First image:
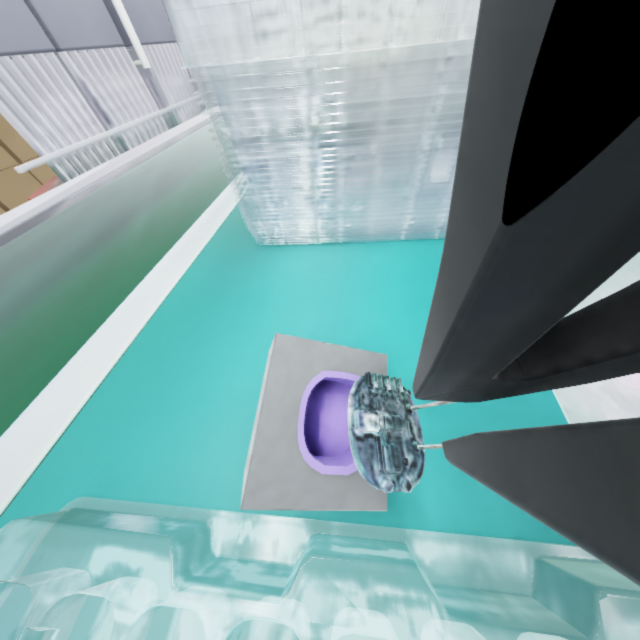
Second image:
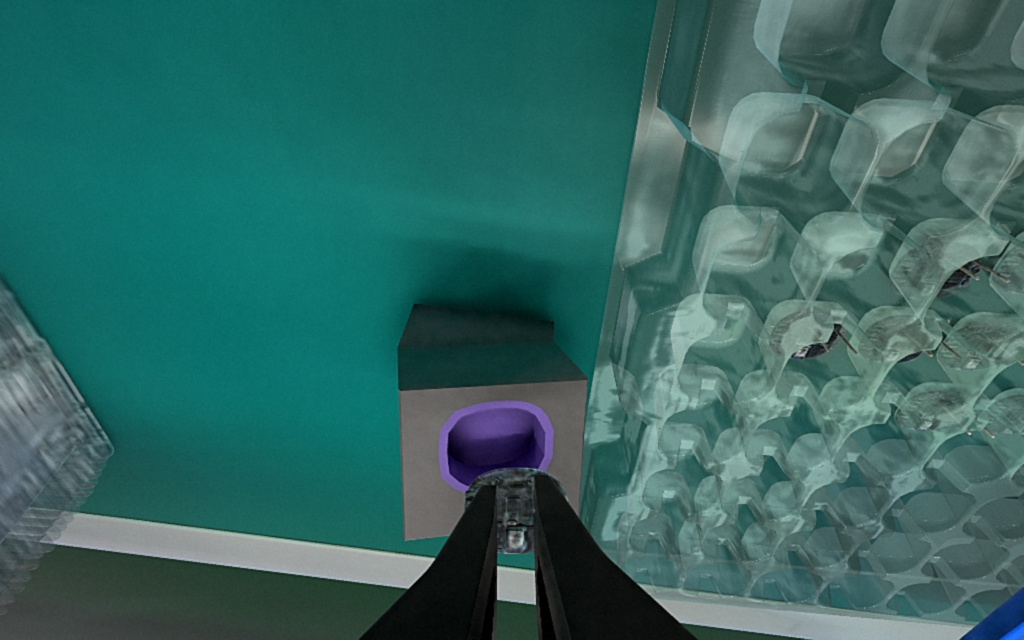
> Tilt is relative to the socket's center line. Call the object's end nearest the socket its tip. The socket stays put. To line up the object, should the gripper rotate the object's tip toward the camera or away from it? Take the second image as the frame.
Rotate the tip 12° toward the camera.
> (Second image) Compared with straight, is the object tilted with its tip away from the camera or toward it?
It's tilted with its tip away from the camera.
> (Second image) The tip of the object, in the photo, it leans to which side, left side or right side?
right
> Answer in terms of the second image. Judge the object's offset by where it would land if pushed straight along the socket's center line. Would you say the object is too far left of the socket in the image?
Yes
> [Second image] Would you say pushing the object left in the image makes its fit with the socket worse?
Yes
